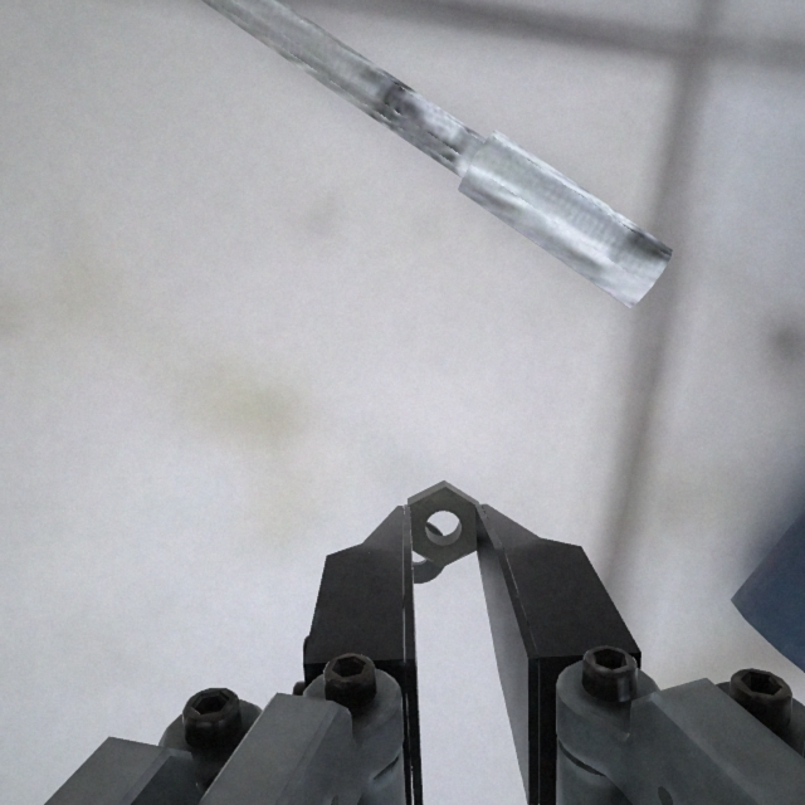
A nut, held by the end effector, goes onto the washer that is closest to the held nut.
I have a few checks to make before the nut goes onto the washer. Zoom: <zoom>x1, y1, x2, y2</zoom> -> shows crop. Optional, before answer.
<zoom>340, 390, 570, 620</zoom>
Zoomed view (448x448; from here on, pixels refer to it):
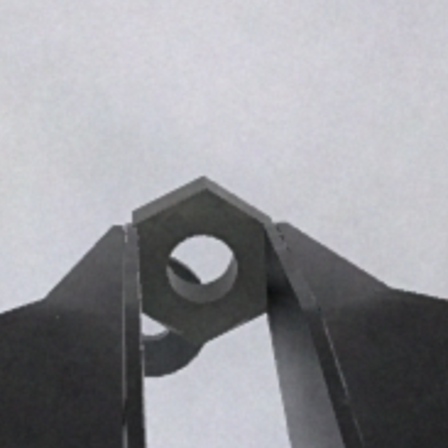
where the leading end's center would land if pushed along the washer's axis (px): (196, 242)
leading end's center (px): (198, 250)
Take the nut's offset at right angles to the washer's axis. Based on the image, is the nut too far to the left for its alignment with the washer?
No
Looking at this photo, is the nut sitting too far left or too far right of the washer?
It's sitting too far right.
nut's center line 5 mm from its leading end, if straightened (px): (200, 257)
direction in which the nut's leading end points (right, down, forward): [0.00, -0.15, 0.99]
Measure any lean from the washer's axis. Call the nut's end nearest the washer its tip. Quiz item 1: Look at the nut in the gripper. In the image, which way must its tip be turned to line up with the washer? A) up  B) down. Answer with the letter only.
B
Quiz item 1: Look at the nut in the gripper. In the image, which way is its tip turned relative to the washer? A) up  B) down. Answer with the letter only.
A
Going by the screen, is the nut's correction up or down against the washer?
The correction is down on the screen.
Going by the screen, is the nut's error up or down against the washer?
The error is up on the screen.
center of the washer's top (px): (150, 317)
